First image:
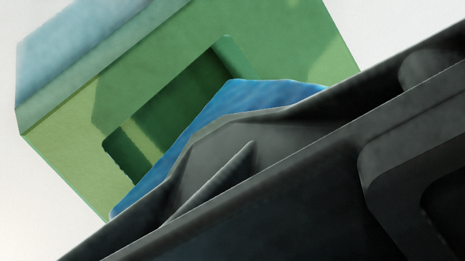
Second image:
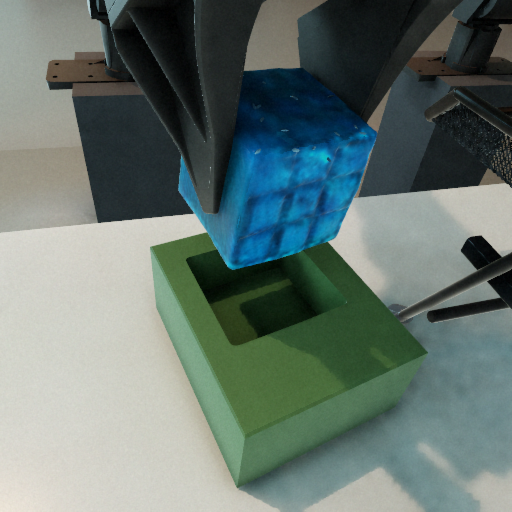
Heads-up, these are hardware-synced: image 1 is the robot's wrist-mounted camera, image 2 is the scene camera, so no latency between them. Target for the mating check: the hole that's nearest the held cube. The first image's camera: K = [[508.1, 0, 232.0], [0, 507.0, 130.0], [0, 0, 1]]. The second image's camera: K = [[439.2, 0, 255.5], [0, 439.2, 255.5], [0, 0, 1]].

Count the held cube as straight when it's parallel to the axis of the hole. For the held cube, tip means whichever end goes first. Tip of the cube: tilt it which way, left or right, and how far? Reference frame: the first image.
3.6° to the right
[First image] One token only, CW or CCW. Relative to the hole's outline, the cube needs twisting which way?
CW
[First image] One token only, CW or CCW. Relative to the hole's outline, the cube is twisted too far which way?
CCW
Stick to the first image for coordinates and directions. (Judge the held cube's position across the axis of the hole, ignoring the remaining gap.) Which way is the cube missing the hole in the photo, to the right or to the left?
It's missing it to the left.
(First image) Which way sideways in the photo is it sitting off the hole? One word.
left
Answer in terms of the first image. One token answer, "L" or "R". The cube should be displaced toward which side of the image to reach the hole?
R
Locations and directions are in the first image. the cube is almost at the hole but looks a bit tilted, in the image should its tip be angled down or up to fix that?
its tip should be angled up.
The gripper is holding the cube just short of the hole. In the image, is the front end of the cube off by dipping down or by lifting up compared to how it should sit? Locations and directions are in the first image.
down
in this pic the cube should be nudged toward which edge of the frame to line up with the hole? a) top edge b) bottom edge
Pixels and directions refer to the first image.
a
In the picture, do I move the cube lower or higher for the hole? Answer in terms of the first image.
Move it higher in the picture.
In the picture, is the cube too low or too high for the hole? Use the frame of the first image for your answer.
It's too low in the picture.
